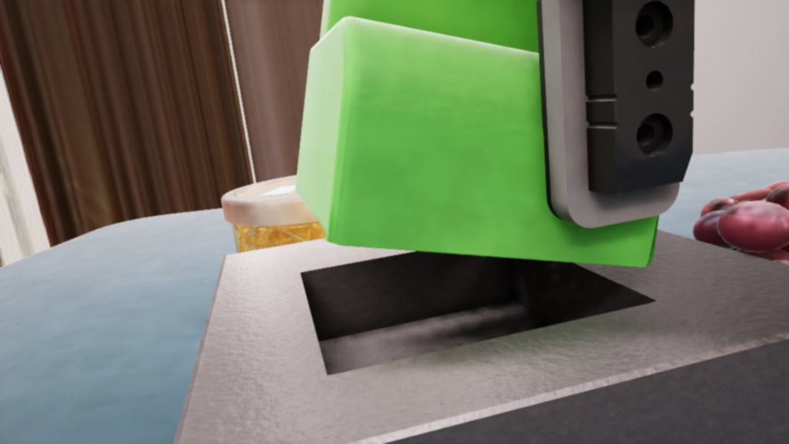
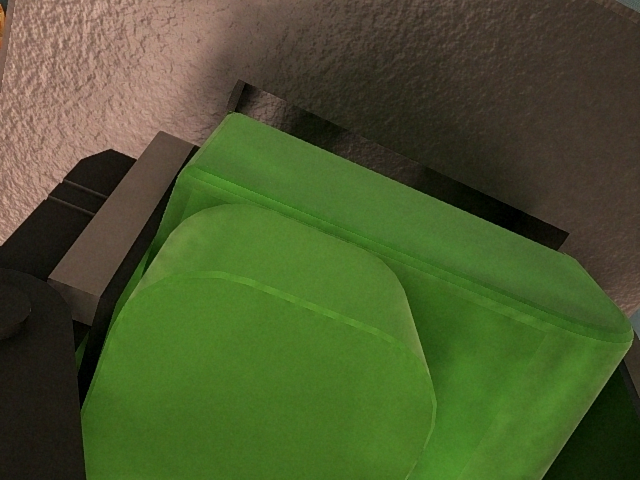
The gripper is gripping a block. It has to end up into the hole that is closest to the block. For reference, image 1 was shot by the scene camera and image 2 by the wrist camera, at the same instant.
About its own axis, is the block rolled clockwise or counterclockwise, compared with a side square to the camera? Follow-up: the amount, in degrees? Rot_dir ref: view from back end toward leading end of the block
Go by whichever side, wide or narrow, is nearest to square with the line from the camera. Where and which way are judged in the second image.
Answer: clockwise, 25.7°

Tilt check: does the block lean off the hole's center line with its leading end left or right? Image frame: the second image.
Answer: left

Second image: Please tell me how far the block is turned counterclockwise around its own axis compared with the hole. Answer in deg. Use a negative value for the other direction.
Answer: 1.2

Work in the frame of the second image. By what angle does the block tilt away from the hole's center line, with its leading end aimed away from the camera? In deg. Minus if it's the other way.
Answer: 13.9
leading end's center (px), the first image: (442, 222)
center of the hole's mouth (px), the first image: (445, 284)
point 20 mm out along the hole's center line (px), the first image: (436, 202)
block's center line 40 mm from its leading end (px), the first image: (470, 44)
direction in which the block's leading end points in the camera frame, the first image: [-0.13, 0.98, 0.16]
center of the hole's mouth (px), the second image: (332, 290)
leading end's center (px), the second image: (330, 340)
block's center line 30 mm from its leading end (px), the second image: (334, 447)
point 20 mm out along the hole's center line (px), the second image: (321, 360)
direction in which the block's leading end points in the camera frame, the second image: [0.00, -0.34, 0.94]
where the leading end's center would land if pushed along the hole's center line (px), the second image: (338, 289)
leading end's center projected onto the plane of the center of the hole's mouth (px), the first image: (449, 284)

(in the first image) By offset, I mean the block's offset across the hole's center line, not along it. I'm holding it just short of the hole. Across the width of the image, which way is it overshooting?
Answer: To the right.

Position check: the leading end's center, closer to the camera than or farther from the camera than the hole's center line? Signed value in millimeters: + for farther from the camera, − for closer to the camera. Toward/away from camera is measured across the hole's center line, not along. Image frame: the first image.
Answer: -0.6

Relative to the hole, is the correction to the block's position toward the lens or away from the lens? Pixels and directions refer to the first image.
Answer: Away from the lens
